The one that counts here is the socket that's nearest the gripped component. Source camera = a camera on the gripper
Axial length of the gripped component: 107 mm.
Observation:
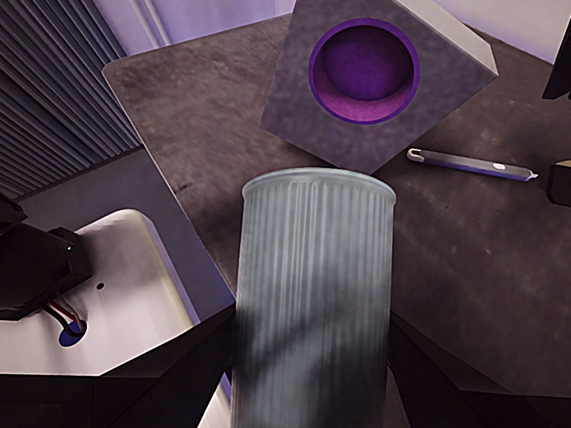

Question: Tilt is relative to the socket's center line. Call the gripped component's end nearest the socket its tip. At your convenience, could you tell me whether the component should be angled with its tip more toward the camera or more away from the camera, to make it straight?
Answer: Away
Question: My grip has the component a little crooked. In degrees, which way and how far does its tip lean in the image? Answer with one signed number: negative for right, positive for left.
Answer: 13°
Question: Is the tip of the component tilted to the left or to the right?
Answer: The tip is tilted to the left.
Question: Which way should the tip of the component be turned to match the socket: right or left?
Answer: Right
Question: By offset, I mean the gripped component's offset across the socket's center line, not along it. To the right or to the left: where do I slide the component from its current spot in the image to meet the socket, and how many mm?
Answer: To the right, 3.8 mm
